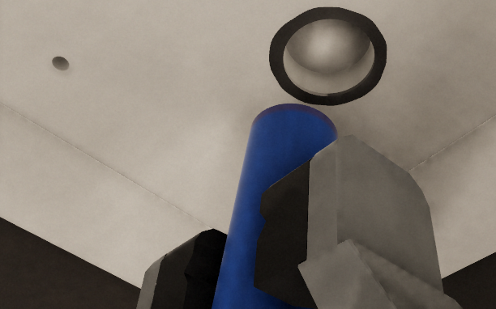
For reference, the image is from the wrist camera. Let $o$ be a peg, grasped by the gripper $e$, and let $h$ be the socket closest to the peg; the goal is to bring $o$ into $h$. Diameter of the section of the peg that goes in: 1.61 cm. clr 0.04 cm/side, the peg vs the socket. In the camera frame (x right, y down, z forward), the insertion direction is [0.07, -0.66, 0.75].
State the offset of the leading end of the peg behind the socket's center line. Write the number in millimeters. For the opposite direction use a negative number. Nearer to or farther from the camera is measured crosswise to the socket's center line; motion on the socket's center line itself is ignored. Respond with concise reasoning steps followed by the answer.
Leading end at [294, 135], socket at [328, 59]
Gap along the axis ≈ 12.7 mm
Pushed straight in, it lands at [295, 94]
Its miss has a component of 34.5 px away from the viewer
Scale that way ≈ 4.28 px/mm
Offset = 34.5 / 4.28 = 8.1 mm
Final answer: 8.1
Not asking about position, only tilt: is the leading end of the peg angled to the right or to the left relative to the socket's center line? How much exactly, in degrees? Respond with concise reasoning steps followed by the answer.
Leading end at [294, 135]
30 mm back along its center line: [274, 275]
If it were straight, that would be at [288, 270]
The difference has a component of 14.9 px to the left
At about 6.94 px/mm, that's 14.9 / 6.94 = 2.1 mm
Its rear end leans asin(2.1 / 30) = 4° that way, so its leading end points to the right
Final answer: right, 4°
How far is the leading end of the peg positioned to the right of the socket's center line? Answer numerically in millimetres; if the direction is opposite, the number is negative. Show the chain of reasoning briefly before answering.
Leading end at [294, 135], socket at [328, 59]
Gap along the axis ≈ 12.7 mm
Pushed straight in, it lands at [295, 94]
Its miss has a component of 32.8 px to the left
Scale that way ≈ 5.19 px/mm
Offset = 32.8 / 5.19 = 6.3 mm
Final answer: -6.3
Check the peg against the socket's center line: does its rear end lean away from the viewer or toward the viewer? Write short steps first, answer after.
If it were straight, the peg would be seen about 40° from end-on
It's seen about 43° from end-on
Its rear end leans 43 - 40 = 3° away from the viewer, so its leading end points toward the viewer
Final answer: away
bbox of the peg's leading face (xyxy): [250, 101, 338, 166]
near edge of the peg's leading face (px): [293, 101]
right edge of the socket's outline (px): [374, 59]
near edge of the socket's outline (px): [329, 18]
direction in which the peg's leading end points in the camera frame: [0.14, -0.69, 0.71]
